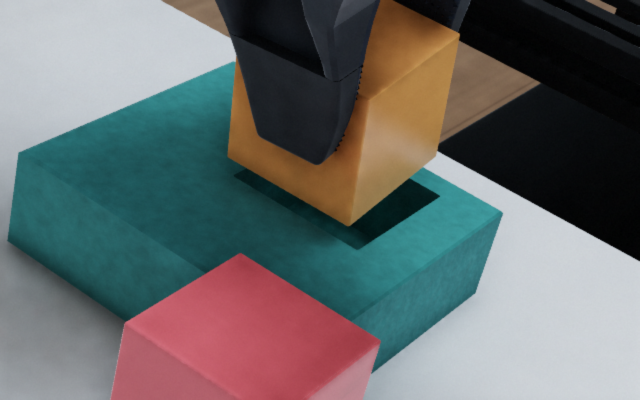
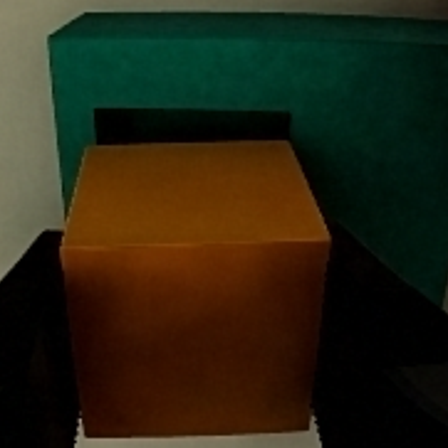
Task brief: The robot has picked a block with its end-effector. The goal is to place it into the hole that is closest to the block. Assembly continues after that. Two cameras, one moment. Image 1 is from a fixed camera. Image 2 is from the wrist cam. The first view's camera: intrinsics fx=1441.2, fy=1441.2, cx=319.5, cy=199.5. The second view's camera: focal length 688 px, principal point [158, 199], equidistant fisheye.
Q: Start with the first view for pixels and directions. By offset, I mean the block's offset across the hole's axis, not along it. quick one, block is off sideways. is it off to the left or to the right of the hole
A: to the left
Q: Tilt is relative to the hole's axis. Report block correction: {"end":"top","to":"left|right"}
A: {"end":"top","to":"right"}
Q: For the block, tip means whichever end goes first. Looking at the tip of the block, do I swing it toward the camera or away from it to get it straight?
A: Toward
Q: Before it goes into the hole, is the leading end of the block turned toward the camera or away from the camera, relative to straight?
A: away
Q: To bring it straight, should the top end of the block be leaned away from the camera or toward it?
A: Lean it 8 degrees away from the camera.
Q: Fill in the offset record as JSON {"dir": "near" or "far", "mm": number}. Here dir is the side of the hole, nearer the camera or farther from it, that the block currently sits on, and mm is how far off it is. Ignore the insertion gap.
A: {"dir": "far", "mm": 1.5}
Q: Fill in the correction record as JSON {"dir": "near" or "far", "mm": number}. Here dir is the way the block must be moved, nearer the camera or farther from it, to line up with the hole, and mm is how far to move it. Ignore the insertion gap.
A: {"dir": "near", "mm": 1.5}
